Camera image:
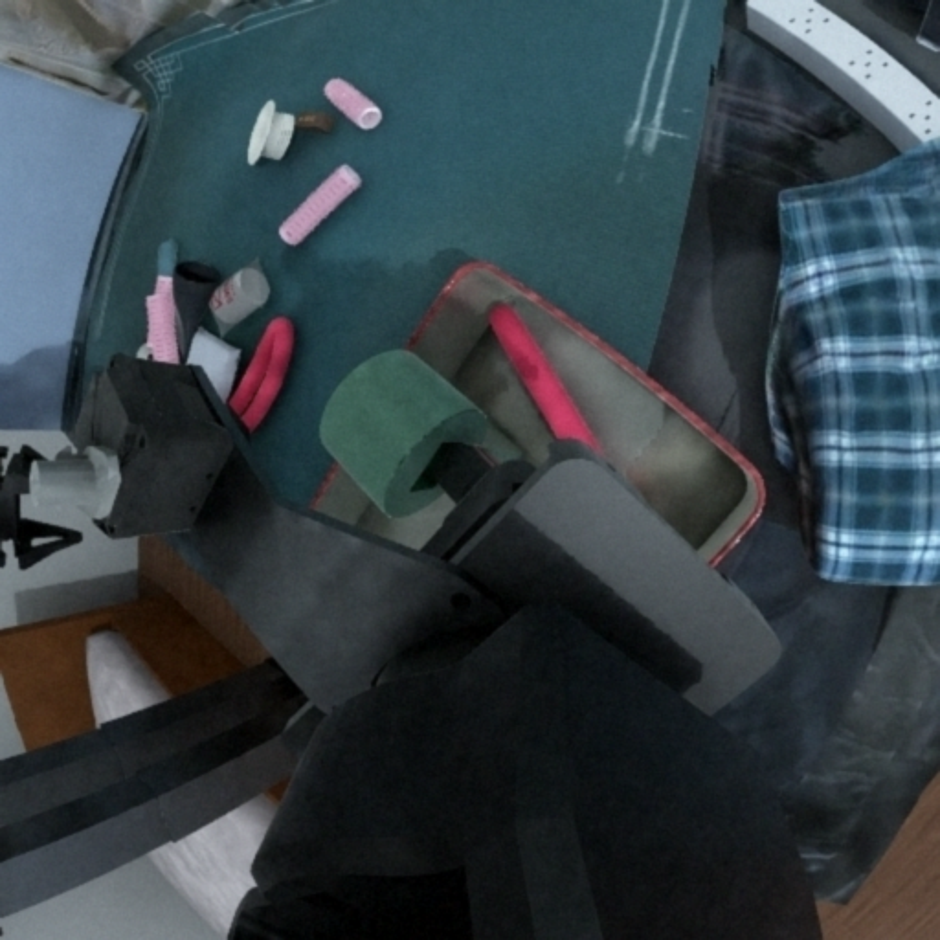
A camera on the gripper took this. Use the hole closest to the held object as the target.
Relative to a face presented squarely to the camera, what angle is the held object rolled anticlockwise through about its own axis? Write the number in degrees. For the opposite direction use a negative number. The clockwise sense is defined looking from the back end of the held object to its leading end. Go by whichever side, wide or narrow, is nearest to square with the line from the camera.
19
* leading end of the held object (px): [452, 454]
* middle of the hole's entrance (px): [438, 466]
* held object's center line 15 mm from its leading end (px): [476, 480]
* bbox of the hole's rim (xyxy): [408, 442, 466, 492]
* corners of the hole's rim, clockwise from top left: [442, 442], [466, 442], [434, 488], [408, 492]
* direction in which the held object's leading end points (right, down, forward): [-0.64, -0.70, 0.31]
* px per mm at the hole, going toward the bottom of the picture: 2.4
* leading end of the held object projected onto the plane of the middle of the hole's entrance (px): [450, 453]
